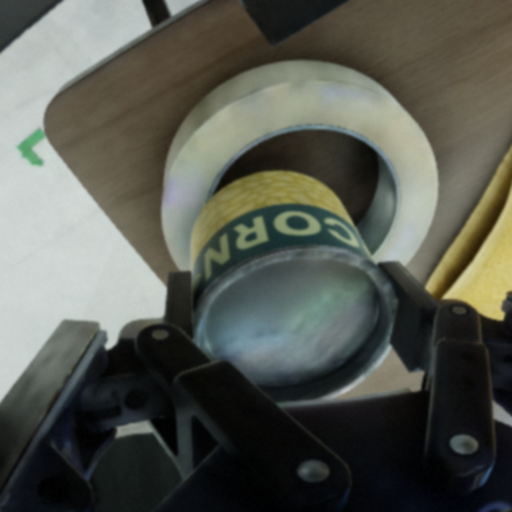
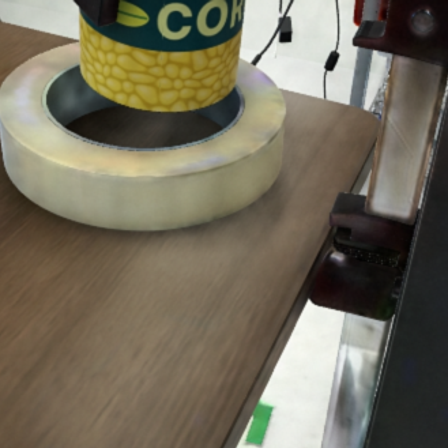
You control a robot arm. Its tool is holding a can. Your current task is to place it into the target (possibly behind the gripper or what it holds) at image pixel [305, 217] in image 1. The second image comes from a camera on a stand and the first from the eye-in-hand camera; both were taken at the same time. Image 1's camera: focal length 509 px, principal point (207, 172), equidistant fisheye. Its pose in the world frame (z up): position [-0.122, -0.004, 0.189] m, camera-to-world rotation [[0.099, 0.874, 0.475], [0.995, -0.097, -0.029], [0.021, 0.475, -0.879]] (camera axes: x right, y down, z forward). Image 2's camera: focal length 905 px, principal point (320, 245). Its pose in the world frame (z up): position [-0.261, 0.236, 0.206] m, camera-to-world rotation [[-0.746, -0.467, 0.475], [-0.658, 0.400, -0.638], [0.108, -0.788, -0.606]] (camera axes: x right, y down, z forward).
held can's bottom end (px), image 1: (271, 244)
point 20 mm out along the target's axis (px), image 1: (315, 247)
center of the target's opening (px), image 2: (144, 97)
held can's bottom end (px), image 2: (159, 69)
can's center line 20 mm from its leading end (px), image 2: (161, 26)
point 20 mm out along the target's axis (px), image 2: (144, 51)
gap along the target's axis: 5 mm
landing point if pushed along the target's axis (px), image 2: (159, 80)
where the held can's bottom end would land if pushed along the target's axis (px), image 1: (270, 237)
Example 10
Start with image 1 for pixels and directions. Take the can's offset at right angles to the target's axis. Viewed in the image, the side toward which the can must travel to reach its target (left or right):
Right
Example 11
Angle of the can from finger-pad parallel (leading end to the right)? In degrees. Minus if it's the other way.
0
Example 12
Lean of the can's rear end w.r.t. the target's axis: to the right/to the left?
right
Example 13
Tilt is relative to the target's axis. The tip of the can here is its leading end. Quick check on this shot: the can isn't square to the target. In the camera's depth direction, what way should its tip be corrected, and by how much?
Toward the camera, 4°
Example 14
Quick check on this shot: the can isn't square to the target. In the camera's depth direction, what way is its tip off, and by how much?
Away from the camera, 4°
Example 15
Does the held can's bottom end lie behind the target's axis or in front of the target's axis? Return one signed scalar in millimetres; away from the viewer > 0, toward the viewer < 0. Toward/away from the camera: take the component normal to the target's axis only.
5
